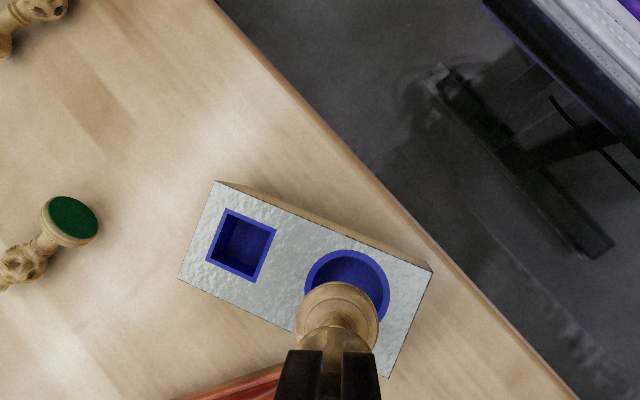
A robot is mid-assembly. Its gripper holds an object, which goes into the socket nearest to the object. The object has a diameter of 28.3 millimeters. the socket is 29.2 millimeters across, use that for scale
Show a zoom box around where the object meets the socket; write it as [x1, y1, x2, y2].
[180, 150, 430, 400]
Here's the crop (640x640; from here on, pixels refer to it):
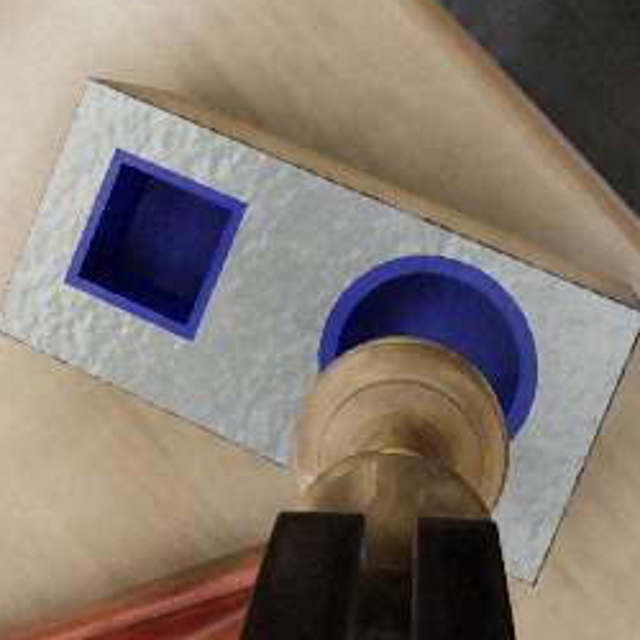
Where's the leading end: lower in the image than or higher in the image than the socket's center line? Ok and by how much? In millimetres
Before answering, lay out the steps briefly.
Leading end at (401, 438), socket at (426, 365)
Gap along the axis ≈ 23.9 mm
Pushed straight in, it lands at (421, 399)
Its miss has a component of 34.6 px toward the bottom of the picture
Scale that way ≈ 6.38 px/mm
Offset = 34.6 / 6.38 = 5.4 mm
So: Lower, 5.4 mm
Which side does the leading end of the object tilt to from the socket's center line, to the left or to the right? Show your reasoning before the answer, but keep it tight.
Leading end at (401, 438)
50 mm back along its center line: (391, 601)
If it were straight, that would be at (328, 579)
The difference has a component of 62.2 px to the right
At about 10.96 px/mm, that's 62.2 / 10.96 = 5.7 mm
Its tail end leans asin(5.7 / 50) = 7° that way, so its leading end points to the left
So: Left
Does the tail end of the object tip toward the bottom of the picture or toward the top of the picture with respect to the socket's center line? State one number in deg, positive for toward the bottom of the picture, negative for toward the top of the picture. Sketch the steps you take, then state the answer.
Leading end at (401, 438)
50 mm back along its center line: (391, 601)
If it were straight, that would be at (328, 579)
The difference has a component of 18.6 px toward the bottom of the picture
At about 11.22 px/mm, that's 18.6 / 11.22 = 1.7 mm
Its tail end leans asin(1.7 / 50) = 2° that way, so its leading end points toward the top of the picture
So: 2
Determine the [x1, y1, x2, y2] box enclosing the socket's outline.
[335, 272, 519, 458]
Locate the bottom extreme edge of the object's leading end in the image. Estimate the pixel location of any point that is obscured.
(401, 542)
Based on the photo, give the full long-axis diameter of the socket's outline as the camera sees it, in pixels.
189 px
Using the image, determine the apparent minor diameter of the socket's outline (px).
181 px
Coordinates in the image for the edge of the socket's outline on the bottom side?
(426, 459)
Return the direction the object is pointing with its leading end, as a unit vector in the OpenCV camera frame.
[0.06, -0.01, 1.00]
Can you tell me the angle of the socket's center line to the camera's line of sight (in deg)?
12 degrees
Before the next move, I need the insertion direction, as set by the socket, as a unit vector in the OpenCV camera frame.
[0.17, 0.03, 0.98]
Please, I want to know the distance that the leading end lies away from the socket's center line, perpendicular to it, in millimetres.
5.5 mm
